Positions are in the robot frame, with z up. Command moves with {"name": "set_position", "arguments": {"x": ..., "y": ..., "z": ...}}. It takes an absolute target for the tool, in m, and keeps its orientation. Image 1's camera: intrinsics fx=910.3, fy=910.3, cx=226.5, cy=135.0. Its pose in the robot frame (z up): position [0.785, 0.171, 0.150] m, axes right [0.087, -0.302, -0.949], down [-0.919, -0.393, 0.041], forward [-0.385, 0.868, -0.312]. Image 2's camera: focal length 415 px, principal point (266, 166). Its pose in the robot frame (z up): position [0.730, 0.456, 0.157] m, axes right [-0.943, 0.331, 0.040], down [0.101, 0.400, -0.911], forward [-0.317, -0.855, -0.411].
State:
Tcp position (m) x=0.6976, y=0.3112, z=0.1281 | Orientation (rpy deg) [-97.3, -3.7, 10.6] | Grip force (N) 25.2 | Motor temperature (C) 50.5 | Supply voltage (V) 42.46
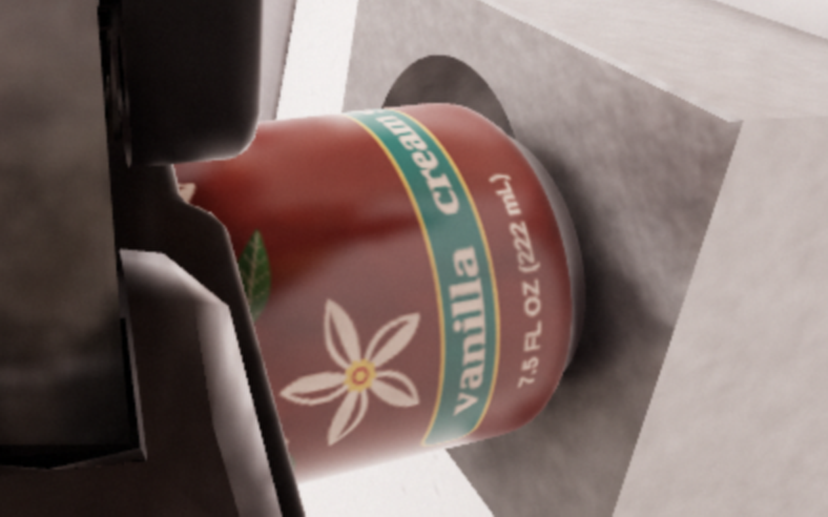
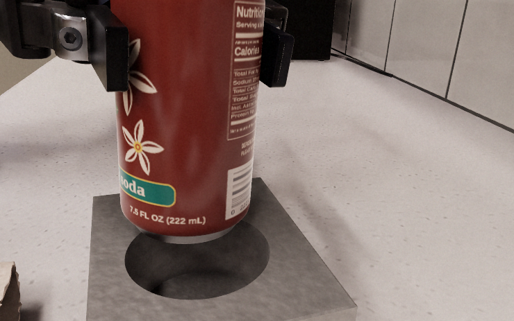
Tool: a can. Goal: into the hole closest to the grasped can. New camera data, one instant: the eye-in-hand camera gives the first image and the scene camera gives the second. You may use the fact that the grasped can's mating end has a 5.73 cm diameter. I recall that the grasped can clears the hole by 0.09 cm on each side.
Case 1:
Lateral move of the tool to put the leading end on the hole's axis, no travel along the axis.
{"name": "set_position", "arguments": {"x": 0.6965, "y": 0.3352, "z": 0.1281}}
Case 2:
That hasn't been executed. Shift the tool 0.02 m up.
{"name": "set_position", "arguments": {"x": 0.6976, "y": 0.3112, "z": 0.1481}}
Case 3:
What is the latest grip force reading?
25.2 N
